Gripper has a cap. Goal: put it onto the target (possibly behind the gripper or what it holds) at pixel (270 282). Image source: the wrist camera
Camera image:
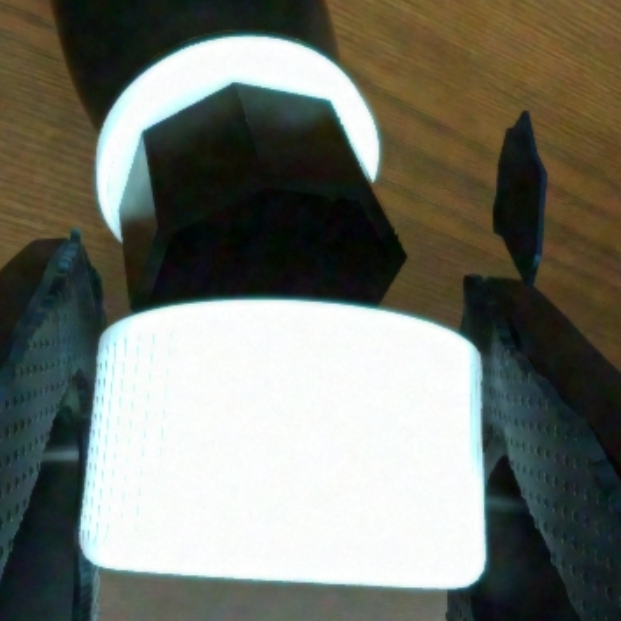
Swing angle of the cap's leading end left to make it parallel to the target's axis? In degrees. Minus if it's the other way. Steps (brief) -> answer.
Leading end at [287, 358]
10 mm back along its center line: [282, 485]
If it were straight, that would be at [318, 464]
The difference has a component of 40.9 px left
At about 13.29 px/mm, that's 40.9 / 13.29 = 3.1 mm
Its rear end leans asin(3.1 / 10) = 18° that way, so its leading end points right
Final answer: 18

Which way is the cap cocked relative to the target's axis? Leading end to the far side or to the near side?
near side

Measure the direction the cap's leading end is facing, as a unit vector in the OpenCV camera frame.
[0.05, -0.92, 0.40]

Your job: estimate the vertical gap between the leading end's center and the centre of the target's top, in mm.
8.6 mm

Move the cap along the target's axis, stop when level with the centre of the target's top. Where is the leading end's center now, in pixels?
[266, 283]
